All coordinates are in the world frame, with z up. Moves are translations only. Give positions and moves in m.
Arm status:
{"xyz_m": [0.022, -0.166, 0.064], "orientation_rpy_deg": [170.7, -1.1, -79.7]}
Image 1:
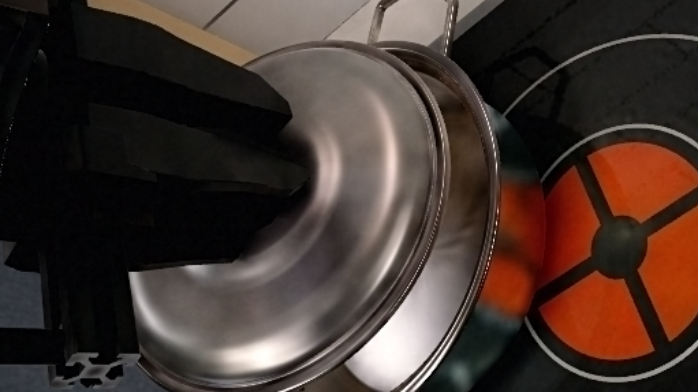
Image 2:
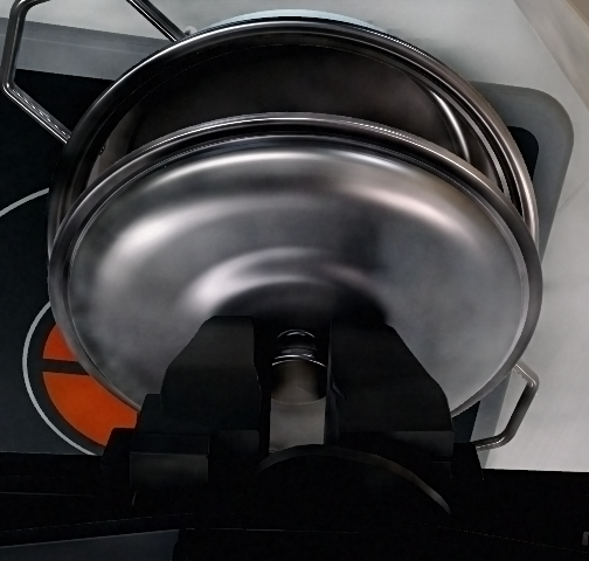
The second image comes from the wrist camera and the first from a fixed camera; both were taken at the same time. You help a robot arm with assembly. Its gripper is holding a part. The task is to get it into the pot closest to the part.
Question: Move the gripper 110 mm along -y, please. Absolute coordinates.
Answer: [0.022, -0.276, 0.064]
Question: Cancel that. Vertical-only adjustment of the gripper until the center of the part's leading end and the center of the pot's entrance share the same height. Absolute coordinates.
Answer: [0.022, -0.166, 0.045]
